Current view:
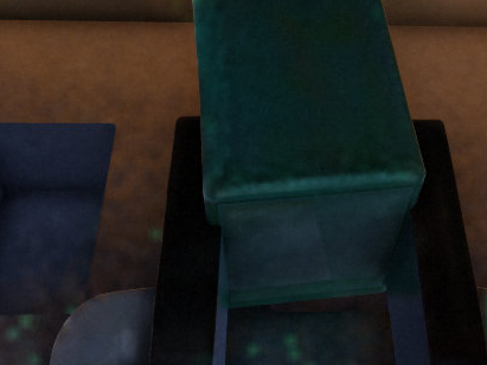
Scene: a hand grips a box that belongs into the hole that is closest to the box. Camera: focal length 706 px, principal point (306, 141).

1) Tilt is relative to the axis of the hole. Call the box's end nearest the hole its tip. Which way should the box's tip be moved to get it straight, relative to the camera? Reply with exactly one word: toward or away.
toward
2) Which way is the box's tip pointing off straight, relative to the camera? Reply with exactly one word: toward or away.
away
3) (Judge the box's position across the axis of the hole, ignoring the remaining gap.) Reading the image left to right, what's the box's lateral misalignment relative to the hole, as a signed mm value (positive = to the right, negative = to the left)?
-10 mm
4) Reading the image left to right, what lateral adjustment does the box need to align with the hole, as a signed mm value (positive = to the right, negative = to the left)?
+10 mm
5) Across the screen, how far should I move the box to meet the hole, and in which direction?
10 mm to the right
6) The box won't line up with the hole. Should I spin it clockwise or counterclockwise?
Spin it 5° clockwise.
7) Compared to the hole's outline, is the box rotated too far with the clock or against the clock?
against
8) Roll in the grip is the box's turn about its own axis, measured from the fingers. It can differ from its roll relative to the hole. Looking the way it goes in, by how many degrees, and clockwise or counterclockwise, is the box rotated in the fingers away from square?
It's rotated 5° counterclockwise away from square.
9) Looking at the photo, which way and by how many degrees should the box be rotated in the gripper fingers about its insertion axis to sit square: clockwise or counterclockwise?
clockwise, 5°
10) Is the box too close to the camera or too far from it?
Too close
